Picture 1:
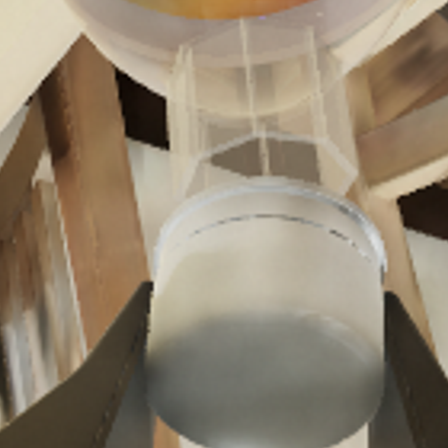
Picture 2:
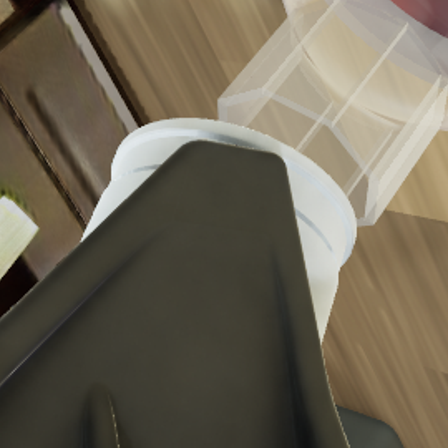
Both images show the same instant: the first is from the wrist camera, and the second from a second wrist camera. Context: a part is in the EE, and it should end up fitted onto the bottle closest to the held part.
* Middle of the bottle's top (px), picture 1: (265, 186)
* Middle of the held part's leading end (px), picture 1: (269, 261)
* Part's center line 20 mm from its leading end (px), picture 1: (265, 373)
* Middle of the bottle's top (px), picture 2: (293, 161)
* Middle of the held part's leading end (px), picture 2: (233, 199)
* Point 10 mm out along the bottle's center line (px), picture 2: (252, 215)
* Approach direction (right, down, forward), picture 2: [0.57, -0.63, 0.53]
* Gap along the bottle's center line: 10.3 mm
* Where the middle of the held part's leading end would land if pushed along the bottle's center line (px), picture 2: (277, 144)
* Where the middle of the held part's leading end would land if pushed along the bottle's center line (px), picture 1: (262, 199)
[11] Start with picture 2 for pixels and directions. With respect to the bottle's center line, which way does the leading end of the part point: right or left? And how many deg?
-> Left, 15 deg
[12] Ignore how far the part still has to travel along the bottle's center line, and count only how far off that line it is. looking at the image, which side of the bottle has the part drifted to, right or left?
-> left
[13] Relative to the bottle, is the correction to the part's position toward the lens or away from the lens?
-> Away from the lens
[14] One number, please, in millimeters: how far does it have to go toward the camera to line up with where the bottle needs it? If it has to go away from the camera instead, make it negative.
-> -0.8 mm
